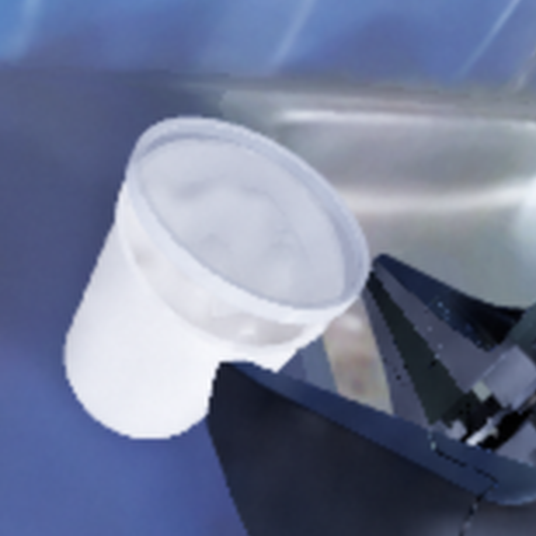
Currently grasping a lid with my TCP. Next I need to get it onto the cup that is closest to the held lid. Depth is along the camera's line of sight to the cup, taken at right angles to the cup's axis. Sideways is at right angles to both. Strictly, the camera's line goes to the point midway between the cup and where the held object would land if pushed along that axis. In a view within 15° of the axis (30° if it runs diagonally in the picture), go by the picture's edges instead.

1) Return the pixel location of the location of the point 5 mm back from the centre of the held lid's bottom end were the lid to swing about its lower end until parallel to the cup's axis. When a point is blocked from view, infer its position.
(253, 211)

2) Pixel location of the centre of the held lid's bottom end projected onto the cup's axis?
(249, 220)

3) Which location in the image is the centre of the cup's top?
(236, 238)

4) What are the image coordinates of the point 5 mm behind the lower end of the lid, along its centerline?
(253, 210)

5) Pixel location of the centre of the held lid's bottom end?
(248, 218)

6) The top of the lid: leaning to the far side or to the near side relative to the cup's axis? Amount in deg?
13.4° to the far side

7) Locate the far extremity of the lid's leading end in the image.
(286, 167)

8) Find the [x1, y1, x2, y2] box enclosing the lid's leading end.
[125, 131, 359, 323]

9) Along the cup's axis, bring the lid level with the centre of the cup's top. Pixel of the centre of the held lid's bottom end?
(235, 236)

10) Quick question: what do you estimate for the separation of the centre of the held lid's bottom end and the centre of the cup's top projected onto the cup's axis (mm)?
14.1
